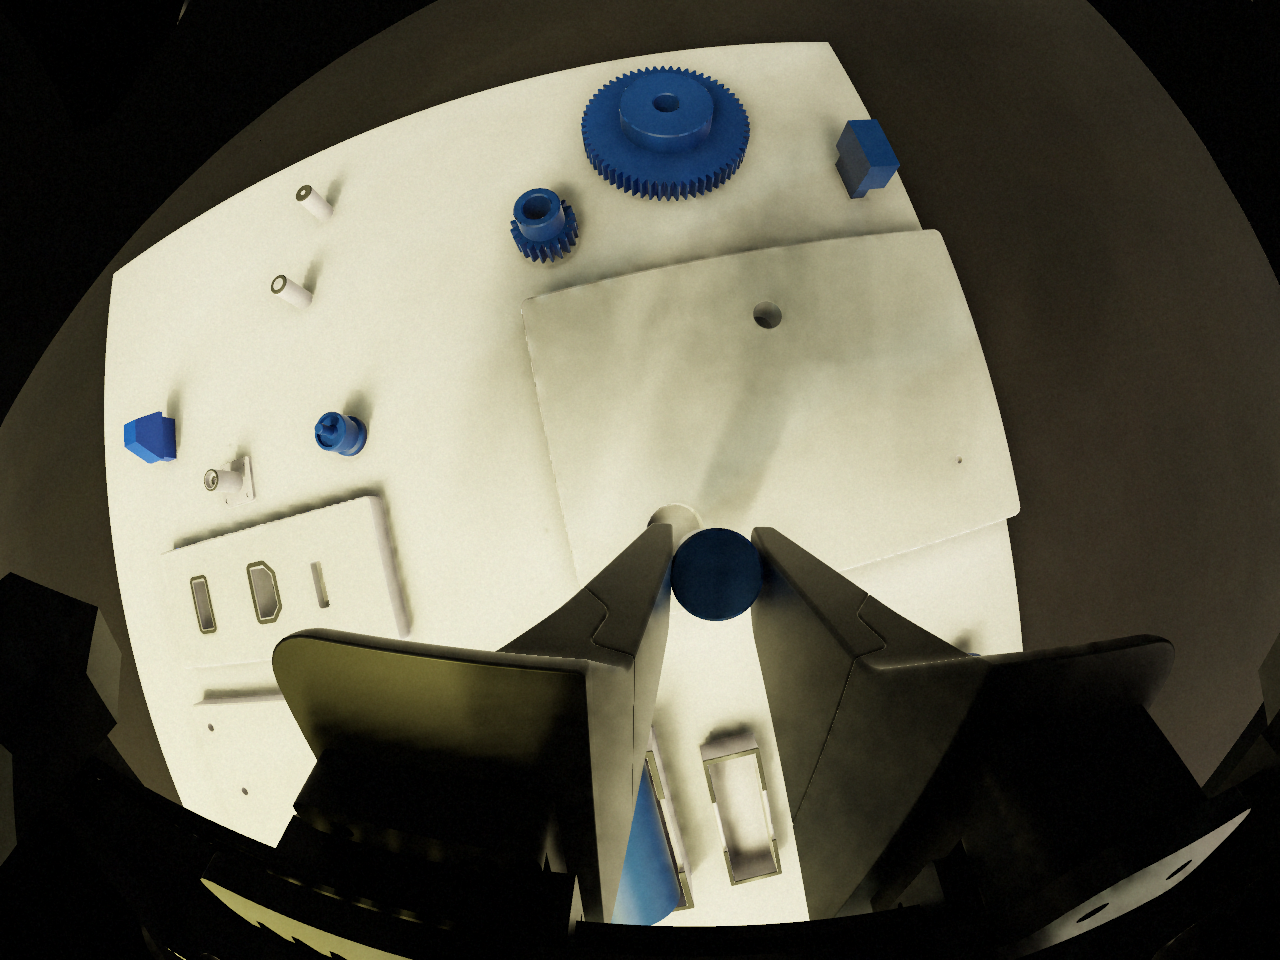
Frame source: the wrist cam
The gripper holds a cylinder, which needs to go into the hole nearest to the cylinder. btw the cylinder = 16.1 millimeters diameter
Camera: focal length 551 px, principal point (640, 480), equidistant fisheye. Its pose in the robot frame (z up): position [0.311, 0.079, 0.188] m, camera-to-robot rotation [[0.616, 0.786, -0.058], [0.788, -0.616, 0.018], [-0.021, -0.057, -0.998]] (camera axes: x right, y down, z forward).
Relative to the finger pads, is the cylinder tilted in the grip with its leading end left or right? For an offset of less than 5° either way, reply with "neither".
neither
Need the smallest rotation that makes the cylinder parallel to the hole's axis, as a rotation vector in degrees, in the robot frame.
[-1, 3, 0]
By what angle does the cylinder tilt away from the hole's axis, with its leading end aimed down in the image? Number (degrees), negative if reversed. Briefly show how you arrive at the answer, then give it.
Leading end at (704, 559)
30 mm back along its center line: (711, 567)
If it were straight, that would be at (718, 572)
The difference has a component of 4.8 px up in the image
At about 4.84 px/mm, that's 4.8 / 4.84 = 1.0 mm
Its rear end leans asin(1.0 / 30) = 2° that way, so its leading end points down in the image
Answer: 2
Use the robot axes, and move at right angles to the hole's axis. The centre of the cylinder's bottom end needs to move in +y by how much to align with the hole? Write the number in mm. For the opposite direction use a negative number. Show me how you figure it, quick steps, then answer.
Move right ≈ -6.8 mm, along [0.62, 0.79, 0.00]
Move down in the image ≈ -6.3 mm, along [0.79, -0.62, 0.00]
y: -6.8 × 0.79 + -6.3 × -0.62 = -1.5 mm
Answer: -1.5
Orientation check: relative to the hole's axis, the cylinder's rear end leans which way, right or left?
left
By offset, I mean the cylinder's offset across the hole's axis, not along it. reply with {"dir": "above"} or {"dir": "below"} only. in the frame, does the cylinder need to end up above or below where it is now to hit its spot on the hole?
{"dir": "above"}
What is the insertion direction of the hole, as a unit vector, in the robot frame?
[0.00, 0.00, -1.00]
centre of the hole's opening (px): (675, 532)
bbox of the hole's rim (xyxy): [646, 503, 703, 561]
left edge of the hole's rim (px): (646, 532)
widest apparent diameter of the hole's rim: 58 px
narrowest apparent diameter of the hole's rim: 57 px
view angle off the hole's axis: 3°
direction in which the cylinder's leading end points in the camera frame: [0.07, 0.09, 0.99]
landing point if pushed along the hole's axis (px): (698, 553)
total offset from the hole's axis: 9.3 mm
